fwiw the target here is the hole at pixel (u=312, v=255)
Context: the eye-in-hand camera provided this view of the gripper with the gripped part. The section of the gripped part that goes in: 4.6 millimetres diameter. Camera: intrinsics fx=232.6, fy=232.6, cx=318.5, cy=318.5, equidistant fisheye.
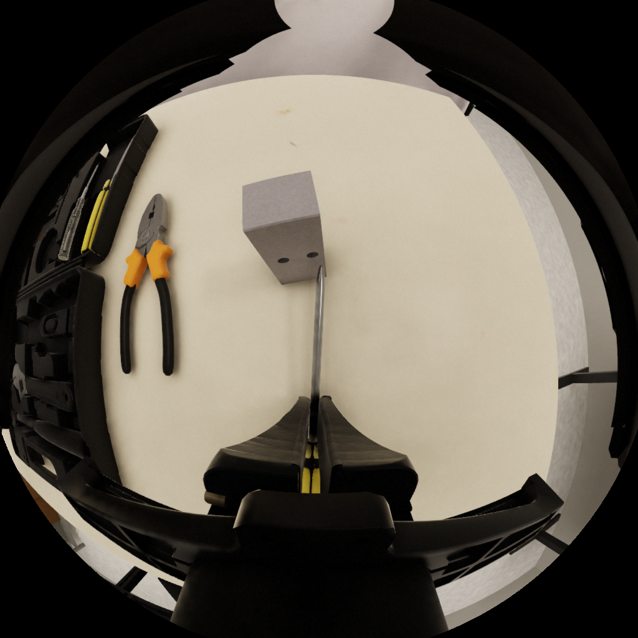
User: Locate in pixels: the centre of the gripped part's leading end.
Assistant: (321, 265)
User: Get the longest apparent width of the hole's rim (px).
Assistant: 12 px
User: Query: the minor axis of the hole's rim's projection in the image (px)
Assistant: 5 px
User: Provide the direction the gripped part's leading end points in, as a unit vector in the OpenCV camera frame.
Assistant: [0.05, -1.00, 0.07]
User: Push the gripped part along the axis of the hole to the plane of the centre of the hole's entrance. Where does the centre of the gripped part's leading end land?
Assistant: (320, 261)
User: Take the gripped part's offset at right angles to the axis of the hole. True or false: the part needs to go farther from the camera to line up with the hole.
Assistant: False
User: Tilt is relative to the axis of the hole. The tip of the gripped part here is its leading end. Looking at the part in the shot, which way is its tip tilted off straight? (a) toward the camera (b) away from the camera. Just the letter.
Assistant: a
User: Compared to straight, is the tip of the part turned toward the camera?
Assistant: Yes
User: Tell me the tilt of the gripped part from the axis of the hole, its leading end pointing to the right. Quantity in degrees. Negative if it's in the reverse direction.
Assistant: 12
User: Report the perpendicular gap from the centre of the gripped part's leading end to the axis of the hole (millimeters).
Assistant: 10.0 mm
